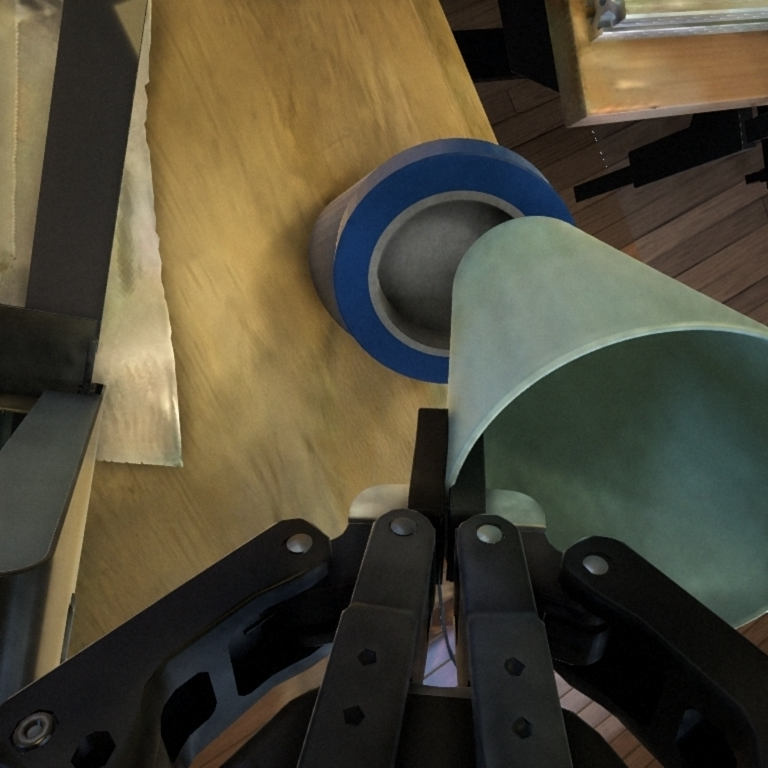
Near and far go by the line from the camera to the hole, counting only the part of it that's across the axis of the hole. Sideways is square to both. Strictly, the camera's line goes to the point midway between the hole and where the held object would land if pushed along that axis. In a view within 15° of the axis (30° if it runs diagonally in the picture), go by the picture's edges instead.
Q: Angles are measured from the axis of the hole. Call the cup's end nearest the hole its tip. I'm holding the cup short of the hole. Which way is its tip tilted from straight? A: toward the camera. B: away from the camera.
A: B

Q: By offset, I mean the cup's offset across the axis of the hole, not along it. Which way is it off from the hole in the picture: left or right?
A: Right

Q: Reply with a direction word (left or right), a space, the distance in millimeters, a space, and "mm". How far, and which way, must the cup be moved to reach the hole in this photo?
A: left 23 mm

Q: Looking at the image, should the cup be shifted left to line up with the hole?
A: Yes
